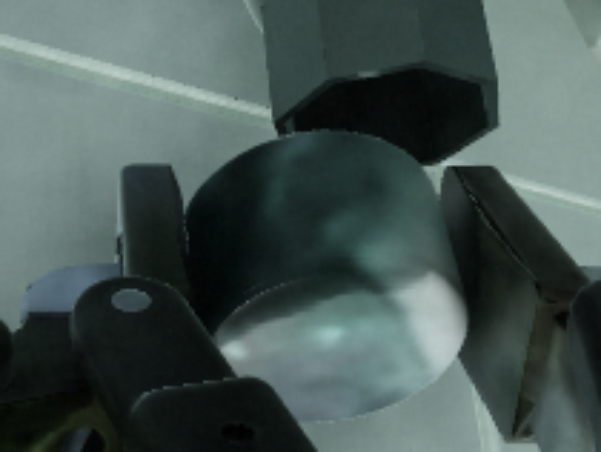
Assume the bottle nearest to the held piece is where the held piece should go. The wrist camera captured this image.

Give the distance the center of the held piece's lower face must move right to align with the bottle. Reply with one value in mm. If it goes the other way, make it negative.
13
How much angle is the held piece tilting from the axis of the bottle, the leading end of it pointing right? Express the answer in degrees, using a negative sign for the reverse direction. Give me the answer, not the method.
-4
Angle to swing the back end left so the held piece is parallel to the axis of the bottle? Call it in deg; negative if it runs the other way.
4
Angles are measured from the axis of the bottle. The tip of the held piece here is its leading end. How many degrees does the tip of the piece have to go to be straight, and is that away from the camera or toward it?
16°, toward the camera
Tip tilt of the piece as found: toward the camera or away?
As found, the tip is tilted 16° away from the camera.
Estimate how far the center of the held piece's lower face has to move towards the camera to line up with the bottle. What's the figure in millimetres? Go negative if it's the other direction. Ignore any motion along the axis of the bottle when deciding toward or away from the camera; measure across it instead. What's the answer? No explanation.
7
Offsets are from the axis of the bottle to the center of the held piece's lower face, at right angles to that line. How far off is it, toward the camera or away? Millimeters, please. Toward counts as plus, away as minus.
-7 mm
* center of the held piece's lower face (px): (305, 217)
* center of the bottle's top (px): (388, 125)
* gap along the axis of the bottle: 9 mm
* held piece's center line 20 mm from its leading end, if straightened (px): (320, 351)
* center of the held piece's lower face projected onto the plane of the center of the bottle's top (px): (298, 160)
